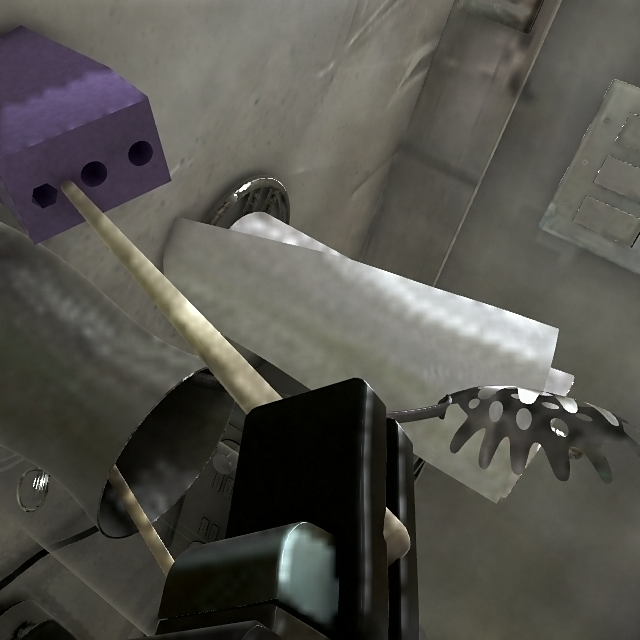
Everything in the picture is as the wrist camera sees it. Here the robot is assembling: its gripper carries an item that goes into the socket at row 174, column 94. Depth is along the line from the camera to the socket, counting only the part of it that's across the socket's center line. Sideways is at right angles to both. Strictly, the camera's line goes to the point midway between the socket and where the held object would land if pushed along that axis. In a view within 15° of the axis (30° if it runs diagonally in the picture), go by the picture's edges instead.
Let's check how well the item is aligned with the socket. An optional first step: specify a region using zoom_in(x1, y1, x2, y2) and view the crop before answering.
zoom_in(20, 110, 140, 230)
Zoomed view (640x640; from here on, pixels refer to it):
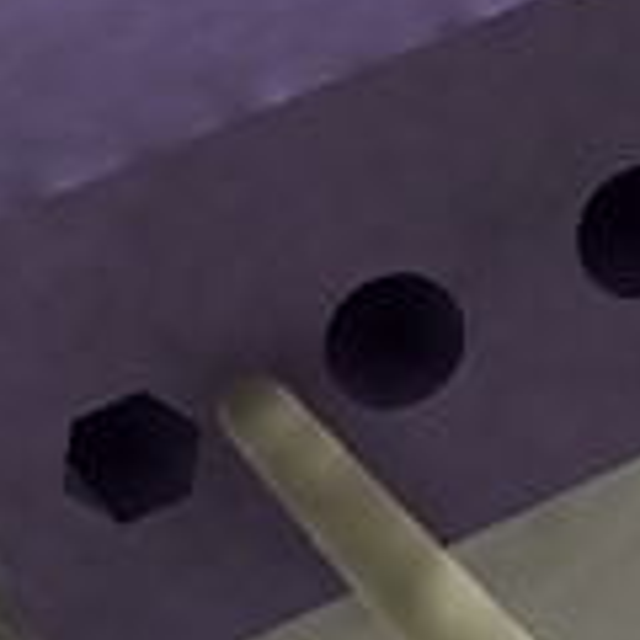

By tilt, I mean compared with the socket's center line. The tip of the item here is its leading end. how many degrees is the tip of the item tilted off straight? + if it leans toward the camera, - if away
-17°

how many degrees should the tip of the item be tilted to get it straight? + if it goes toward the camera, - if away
+17°

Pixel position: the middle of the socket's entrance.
(395, 342)

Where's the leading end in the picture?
(252, 407)

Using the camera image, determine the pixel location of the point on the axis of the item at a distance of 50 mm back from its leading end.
(407, 579)

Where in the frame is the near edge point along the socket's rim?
(349, 292)

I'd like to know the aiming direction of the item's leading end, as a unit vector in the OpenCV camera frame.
[-0.49, -0.37, 0.79]

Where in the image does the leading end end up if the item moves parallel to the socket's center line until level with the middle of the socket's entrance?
(247, 401)
